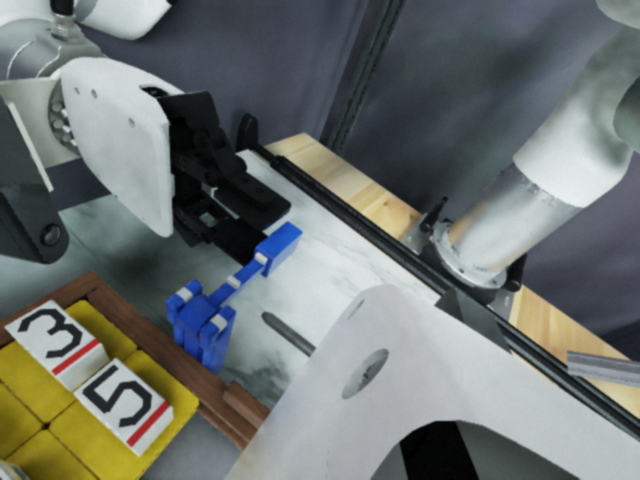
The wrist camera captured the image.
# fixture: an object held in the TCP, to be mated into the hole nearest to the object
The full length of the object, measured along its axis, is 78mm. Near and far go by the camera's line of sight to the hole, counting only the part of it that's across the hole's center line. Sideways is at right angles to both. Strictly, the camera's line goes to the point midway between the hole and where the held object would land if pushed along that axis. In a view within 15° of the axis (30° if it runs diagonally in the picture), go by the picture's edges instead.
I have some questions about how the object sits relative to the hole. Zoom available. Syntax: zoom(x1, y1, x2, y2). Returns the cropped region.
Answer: zoom(170, 250, 310, 390)
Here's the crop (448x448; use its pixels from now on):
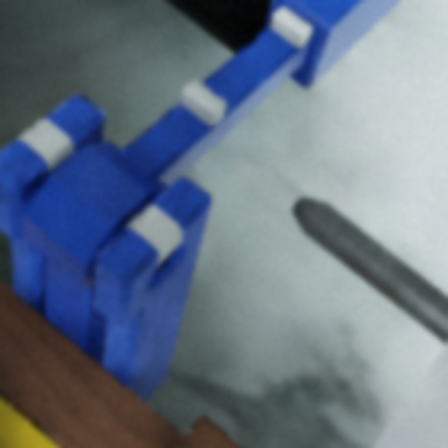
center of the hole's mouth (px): [166, 267]

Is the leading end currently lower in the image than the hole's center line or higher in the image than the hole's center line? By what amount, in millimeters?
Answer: 20.0 mm higher

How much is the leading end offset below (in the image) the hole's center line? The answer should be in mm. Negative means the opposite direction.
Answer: -20.0
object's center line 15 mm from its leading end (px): [368, 259]
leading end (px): [296, 203]
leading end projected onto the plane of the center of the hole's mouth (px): [246, 164]
